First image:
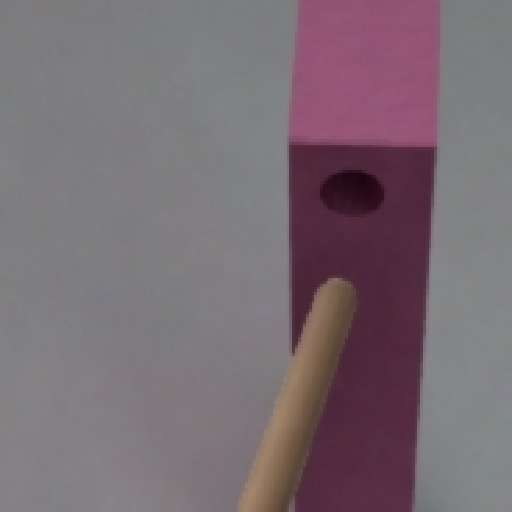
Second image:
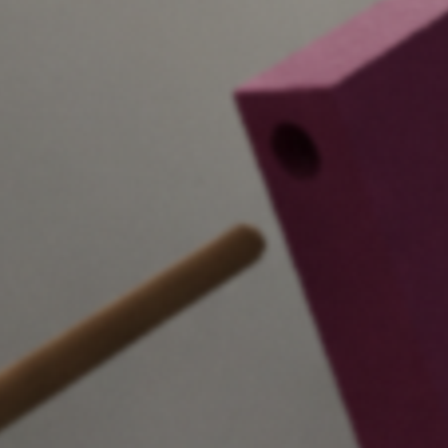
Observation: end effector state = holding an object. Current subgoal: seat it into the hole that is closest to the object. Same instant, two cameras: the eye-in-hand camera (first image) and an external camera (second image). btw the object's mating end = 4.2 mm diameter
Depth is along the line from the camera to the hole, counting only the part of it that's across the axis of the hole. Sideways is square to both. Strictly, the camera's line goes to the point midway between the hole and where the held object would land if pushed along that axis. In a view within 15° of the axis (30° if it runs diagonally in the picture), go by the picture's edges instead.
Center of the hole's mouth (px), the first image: (352, 193)
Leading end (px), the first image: (341, 284)
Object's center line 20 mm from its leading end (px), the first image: (280, 459)
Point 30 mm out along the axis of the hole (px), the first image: (338, 454)
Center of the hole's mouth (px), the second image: (295, 151)
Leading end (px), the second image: (260, 234)
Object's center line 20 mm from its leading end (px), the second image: (77, 351)
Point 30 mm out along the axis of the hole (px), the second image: (53, 313)
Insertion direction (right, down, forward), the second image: [0.69, -0.38, 0.61]
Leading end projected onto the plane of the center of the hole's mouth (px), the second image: (307, 200)
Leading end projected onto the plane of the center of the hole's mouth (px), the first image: (344, 230)

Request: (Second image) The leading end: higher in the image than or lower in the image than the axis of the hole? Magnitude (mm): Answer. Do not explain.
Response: Lower, 4.3 mm

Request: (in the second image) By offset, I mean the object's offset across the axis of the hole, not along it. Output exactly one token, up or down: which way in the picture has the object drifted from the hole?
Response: down

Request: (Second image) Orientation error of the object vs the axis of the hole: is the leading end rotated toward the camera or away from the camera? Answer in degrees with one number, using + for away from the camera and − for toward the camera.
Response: -13

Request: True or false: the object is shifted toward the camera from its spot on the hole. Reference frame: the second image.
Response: False
